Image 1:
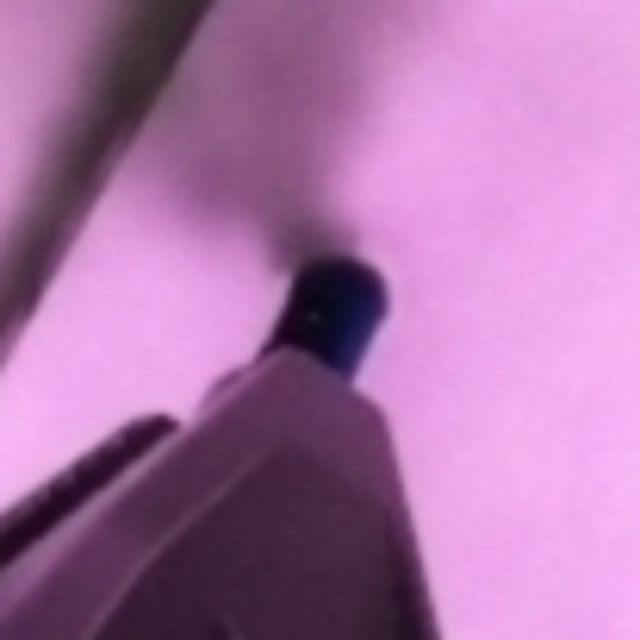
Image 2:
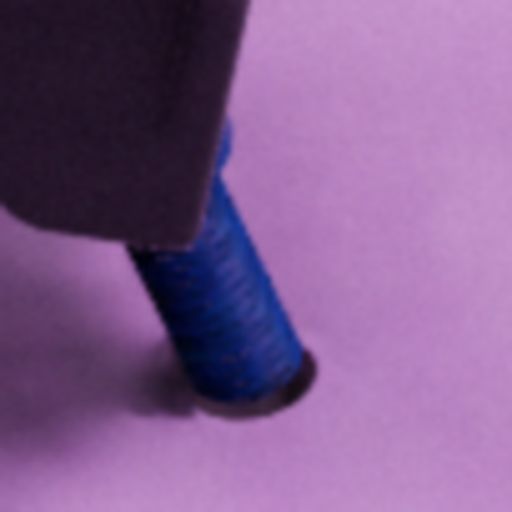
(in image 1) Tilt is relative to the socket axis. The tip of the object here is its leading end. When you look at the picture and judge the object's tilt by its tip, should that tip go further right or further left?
The tip should go further left.
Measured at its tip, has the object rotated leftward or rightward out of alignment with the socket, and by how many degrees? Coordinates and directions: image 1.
Rightward, 10°
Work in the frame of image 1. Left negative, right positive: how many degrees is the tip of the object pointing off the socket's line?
10°
